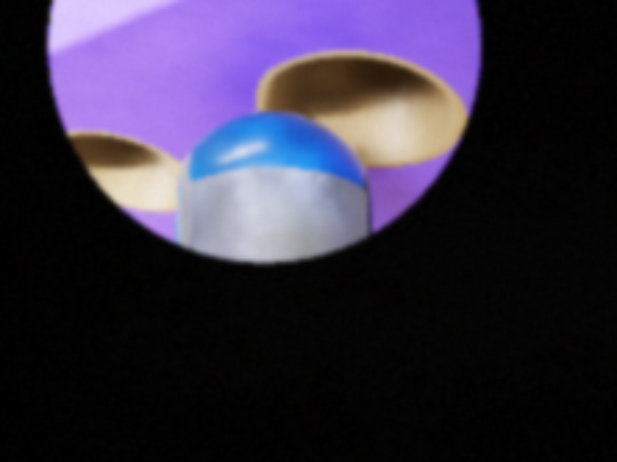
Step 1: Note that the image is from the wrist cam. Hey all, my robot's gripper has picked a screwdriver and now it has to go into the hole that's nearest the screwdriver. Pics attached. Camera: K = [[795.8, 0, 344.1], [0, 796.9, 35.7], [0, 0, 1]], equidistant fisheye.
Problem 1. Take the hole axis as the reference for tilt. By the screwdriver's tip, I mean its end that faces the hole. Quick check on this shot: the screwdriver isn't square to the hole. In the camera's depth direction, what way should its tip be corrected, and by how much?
Away from the camera, 1.5°
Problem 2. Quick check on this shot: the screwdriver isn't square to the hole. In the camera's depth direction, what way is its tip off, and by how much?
Toward the camera, 1.5°
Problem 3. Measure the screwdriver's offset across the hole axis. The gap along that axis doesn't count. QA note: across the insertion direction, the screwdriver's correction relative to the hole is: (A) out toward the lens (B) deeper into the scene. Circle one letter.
A
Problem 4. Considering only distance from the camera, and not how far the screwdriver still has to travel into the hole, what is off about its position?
It is too far from the camera
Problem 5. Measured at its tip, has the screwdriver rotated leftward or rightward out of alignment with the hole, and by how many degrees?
Leftward, 10.7°
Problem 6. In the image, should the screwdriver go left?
No
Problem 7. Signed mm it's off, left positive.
15.2 mm
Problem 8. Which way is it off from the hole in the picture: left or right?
Left
